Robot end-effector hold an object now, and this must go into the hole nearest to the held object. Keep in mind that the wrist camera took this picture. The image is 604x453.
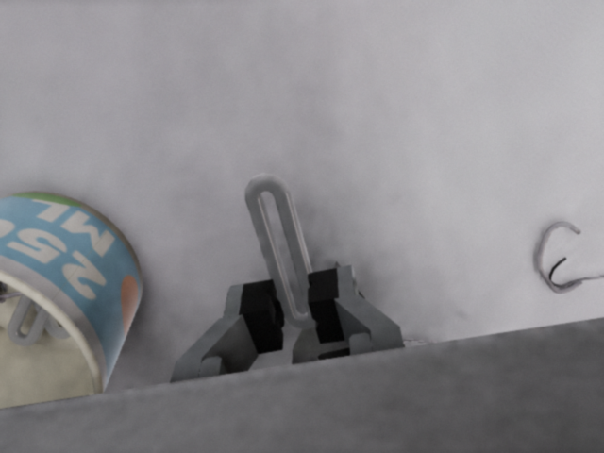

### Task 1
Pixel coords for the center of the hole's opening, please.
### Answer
(339, 354)

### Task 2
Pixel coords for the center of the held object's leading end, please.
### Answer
(306, 327)

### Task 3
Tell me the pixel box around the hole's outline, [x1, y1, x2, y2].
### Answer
[317, 345, 362, 364]

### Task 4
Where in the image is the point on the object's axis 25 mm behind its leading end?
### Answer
(289, 270)

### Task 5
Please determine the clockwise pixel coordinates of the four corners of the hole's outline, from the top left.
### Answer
(317, 354), (361, 345), (362, 355), (317, 364)

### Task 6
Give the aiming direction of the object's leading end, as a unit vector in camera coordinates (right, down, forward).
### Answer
[0.22, 0.84, 0.49]

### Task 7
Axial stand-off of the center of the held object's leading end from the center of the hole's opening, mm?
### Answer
7.9 mm

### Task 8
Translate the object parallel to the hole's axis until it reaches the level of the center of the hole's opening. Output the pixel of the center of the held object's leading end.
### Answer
(312, 344)

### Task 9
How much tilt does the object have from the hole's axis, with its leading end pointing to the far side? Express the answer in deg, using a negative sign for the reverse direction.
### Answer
+5

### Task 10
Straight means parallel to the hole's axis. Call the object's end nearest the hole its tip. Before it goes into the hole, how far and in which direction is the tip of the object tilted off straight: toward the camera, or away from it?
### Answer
5° away from the camera

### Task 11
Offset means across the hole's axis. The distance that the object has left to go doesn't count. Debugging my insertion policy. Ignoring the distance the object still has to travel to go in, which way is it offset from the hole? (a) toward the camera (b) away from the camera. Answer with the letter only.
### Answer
b

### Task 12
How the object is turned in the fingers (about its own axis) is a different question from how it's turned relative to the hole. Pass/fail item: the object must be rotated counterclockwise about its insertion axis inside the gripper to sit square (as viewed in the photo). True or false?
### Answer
True

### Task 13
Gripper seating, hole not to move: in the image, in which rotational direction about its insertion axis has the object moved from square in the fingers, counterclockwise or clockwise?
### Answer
Clockwise

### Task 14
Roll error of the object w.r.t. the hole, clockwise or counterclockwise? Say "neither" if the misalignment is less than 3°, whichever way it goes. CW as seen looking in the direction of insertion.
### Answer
Clockwise

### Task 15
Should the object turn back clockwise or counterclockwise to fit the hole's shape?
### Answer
counterclockwise
